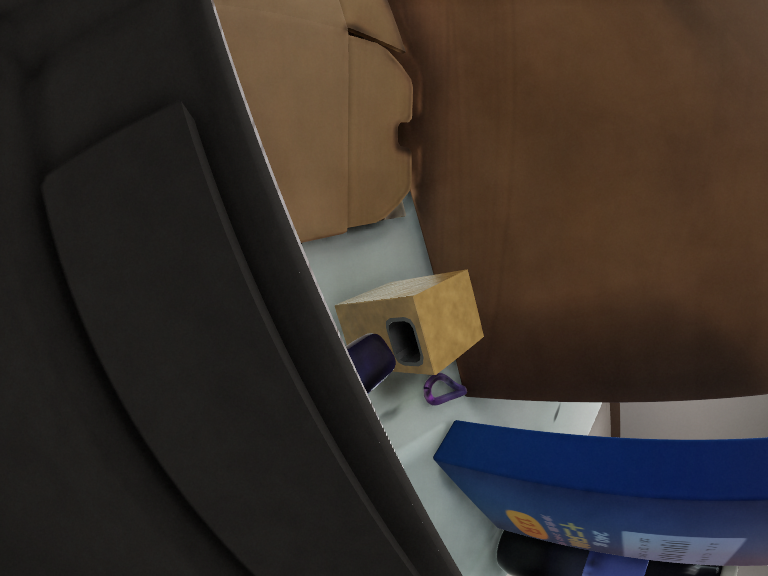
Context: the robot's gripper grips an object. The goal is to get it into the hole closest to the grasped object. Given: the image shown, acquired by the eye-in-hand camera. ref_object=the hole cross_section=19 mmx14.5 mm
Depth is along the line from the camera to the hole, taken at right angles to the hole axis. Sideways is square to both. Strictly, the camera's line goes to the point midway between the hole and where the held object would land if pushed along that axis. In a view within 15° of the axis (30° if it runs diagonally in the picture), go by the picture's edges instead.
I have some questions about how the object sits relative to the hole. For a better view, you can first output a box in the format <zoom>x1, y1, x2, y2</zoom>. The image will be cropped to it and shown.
<zoom>340, 270, 480, 410</zoom>
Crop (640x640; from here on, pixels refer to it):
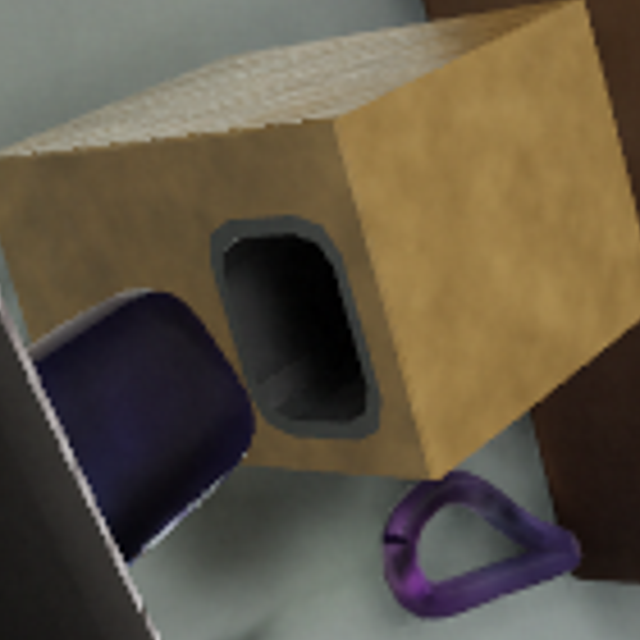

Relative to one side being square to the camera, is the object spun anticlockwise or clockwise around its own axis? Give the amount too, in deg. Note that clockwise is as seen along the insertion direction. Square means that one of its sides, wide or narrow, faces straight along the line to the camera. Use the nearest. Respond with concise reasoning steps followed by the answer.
Across its leading end, its midline runs from [141, 296] to [231, 430]
Square to the camera, that would run from [133, 301] to [239, 426]
So it's rolled about 9° clockwise
Final answer: 9 deg clockwise

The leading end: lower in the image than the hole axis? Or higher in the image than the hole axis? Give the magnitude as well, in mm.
2.2 mm higher

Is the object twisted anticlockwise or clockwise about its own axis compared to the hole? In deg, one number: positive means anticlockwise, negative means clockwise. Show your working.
Across its leading end, its midline runs from [141, 296] to [231, 430]
Matched to the hole, that would run from [158, 291] to [214, 434]
So it's rolled about 18° anticlockwise
Final answer: +18

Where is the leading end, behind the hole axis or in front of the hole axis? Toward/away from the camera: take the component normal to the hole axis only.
In front

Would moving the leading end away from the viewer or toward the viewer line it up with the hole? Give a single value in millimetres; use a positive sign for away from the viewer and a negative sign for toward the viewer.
+11.5
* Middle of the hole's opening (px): [293, 330]
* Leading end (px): [186, 364]
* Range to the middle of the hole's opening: 15.4 cm
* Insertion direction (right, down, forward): [0.68, -0.29, 0.67]
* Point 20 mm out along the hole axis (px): [142, 420]
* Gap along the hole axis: 21.7 mm
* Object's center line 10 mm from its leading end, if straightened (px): [95, 416]
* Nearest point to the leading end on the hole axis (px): [129, 428]
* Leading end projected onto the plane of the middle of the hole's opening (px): [355, 265]
